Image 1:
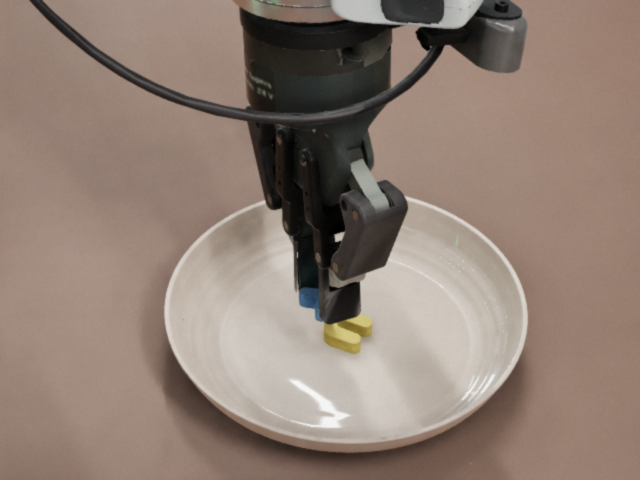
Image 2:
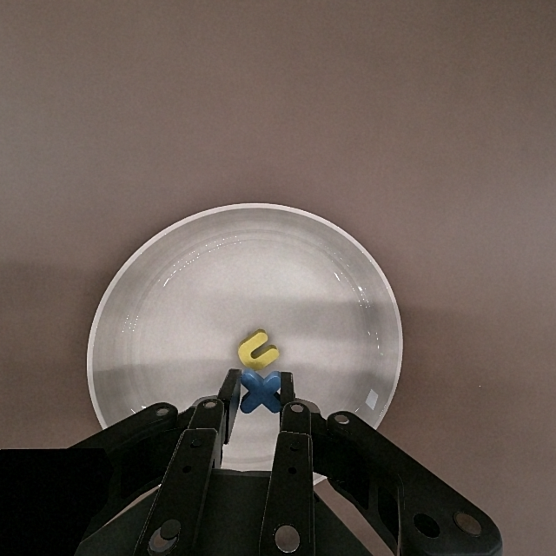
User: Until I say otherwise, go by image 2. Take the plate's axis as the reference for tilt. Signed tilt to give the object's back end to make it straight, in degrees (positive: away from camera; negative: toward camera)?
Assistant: +4°

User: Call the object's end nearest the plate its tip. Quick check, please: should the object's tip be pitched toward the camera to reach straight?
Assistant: Yes

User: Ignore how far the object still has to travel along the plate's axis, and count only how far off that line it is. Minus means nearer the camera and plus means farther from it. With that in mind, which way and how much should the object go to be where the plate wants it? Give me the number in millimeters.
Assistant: -12.1 mm

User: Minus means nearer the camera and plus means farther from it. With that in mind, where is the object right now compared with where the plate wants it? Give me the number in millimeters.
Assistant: +12.1 mm

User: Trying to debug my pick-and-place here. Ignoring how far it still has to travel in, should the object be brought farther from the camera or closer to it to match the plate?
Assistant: Closer

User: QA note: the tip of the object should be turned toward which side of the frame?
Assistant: Left

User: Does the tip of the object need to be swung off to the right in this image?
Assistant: No.
